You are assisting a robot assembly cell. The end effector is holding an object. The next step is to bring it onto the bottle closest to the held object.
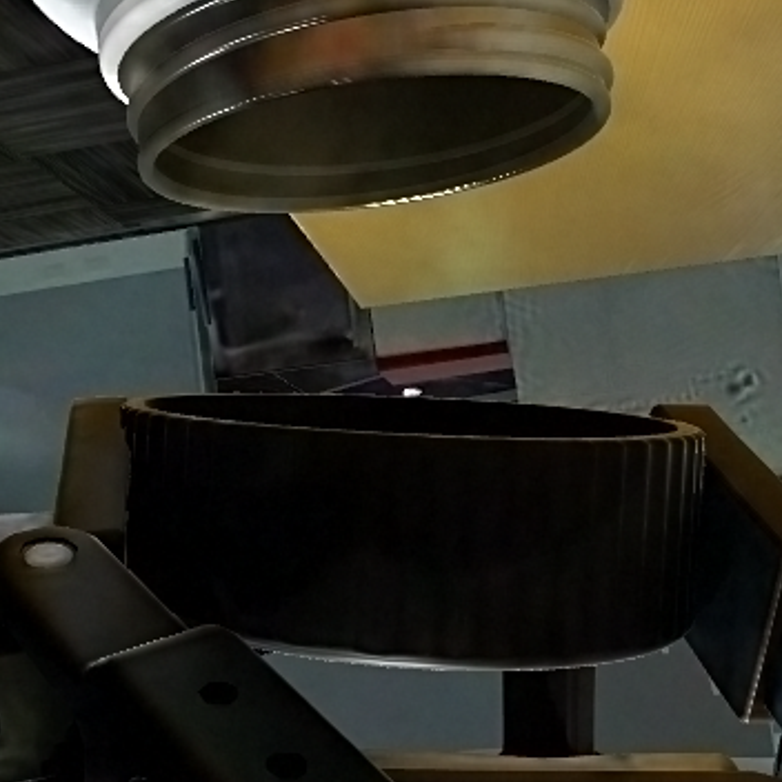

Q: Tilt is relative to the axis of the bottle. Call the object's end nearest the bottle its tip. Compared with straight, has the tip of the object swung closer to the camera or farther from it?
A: closer

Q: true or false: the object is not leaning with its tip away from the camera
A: true

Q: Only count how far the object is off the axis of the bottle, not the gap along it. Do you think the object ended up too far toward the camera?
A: Yes

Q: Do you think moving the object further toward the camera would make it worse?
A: Yes

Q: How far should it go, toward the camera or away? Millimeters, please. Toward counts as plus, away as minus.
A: -3 mm

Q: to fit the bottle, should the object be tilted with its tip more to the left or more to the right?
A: left
